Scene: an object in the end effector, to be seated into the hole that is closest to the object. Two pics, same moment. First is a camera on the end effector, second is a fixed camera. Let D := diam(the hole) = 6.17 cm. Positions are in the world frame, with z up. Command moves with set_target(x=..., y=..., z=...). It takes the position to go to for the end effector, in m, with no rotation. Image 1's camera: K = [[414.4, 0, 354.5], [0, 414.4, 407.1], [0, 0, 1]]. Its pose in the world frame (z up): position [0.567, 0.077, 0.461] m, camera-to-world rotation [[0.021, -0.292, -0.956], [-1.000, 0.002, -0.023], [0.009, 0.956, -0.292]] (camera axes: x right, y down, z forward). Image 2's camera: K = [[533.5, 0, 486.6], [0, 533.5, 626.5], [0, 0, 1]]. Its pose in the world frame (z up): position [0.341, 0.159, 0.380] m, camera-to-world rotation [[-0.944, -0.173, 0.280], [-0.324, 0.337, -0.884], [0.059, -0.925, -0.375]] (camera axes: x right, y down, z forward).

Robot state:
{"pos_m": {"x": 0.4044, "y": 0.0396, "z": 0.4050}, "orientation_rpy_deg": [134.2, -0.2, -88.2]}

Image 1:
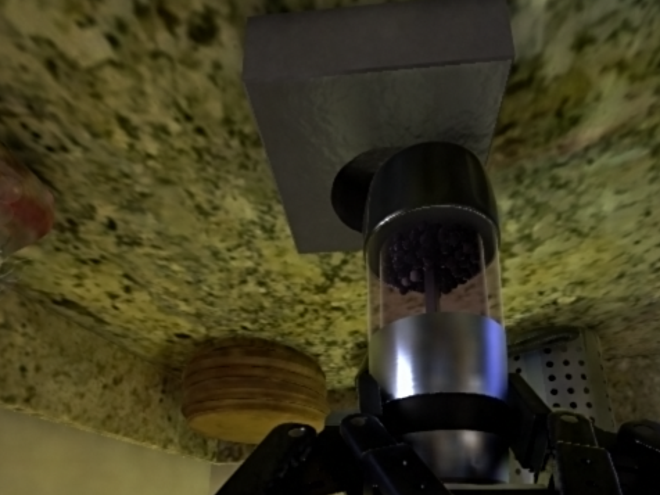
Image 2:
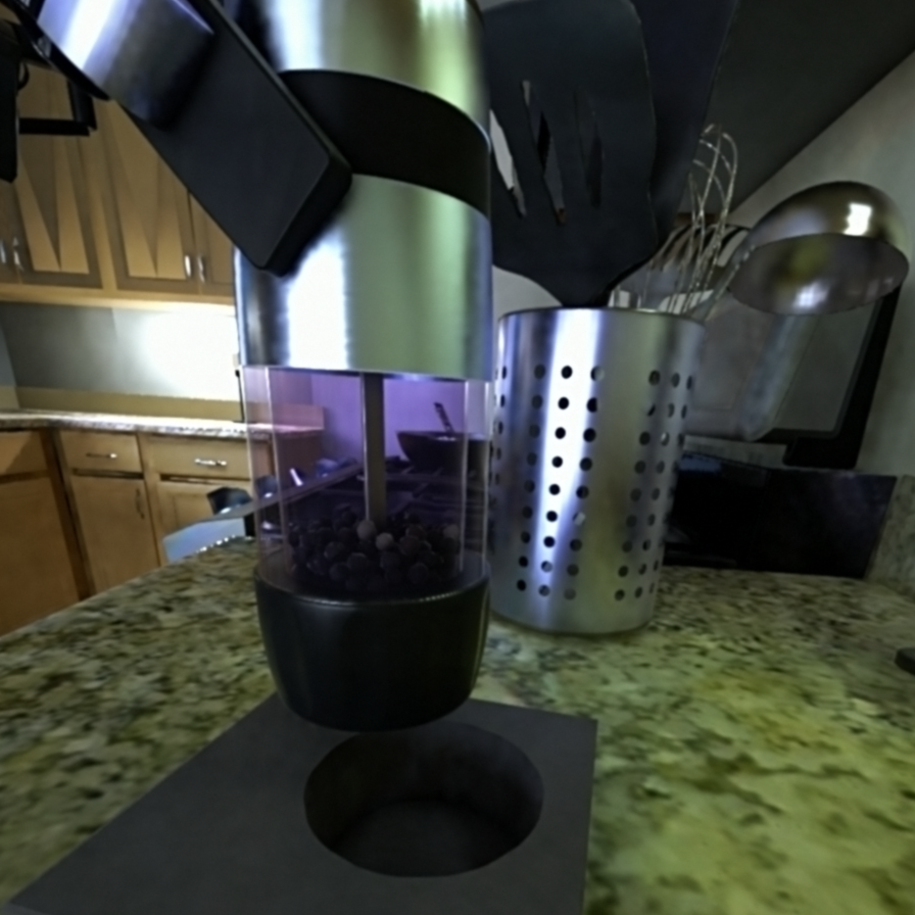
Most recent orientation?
[134.2, -0.2, -88.2]
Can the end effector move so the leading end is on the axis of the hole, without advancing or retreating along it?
set_target(x=0.3821, y=0.0551, z=0.4050)
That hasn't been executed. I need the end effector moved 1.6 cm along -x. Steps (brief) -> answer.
Now at {"x": 0.4044, "y": 0.0396, "z": 0.4050}
Move by {"x": -0.0160, "y": 0.0000, "z": 0.0000}
x: 0.4044 - 0.0160 = 0.3884
y: 0.0396 + 0.0000 = 0.0396
z: 0.4050 + 0.0000 = 0.4050
So: set_target(x=0.3884, y=0.0396, z=0.4050)
